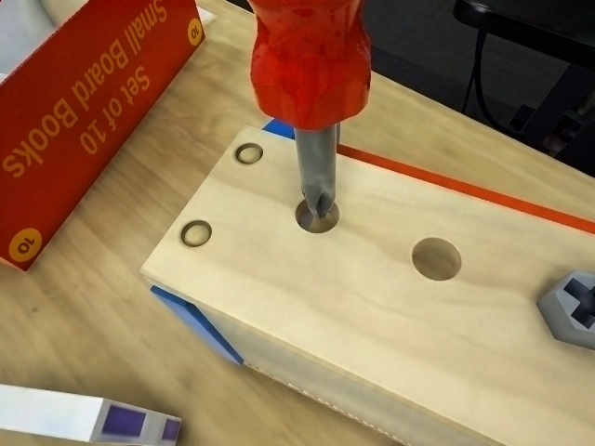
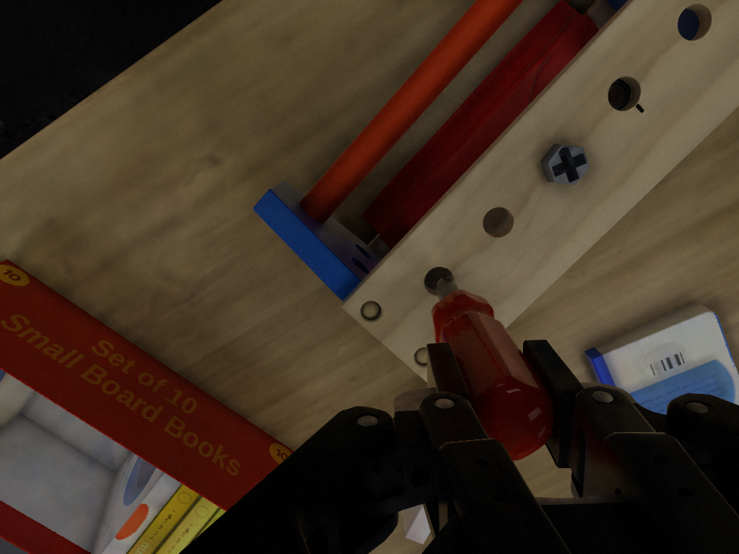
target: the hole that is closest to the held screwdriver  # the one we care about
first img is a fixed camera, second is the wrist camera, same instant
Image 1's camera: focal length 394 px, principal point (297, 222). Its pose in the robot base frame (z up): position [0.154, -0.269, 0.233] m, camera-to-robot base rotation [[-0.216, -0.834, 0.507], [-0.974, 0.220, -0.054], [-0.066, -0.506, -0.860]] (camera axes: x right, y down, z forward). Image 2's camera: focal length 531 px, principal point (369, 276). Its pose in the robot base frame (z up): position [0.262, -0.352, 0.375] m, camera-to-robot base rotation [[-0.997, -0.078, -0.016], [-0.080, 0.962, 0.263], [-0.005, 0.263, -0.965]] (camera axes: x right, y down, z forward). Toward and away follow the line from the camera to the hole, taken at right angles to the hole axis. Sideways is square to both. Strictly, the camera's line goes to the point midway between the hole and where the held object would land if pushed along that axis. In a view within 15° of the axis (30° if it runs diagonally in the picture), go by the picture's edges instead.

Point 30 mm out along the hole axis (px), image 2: (447, 299)
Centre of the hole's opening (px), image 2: (439, 281)
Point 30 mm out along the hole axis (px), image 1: (314, 155)
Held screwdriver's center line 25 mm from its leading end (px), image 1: (317, 167)
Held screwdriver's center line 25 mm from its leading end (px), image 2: (450, 297)
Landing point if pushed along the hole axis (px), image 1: (320, 217)

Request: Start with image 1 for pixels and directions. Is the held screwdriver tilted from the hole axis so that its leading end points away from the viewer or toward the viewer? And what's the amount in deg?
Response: 1° away
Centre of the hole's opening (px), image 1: (317, 213)
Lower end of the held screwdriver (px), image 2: (443, 281)

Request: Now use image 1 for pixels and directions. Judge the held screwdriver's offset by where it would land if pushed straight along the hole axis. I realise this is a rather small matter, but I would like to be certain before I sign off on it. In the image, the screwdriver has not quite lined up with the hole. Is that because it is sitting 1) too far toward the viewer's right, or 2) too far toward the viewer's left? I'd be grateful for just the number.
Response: 1

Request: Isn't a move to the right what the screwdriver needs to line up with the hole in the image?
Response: No
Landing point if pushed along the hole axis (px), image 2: (442, 280)
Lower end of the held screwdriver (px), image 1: (320, 214)

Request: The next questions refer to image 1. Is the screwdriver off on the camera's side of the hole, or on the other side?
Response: the camera's side
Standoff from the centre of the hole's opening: 0.0020 m

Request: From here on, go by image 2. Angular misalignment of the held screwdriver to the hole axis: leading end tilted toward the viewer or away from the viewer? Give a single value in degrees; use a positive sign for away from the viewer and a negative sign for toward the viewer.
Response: -1
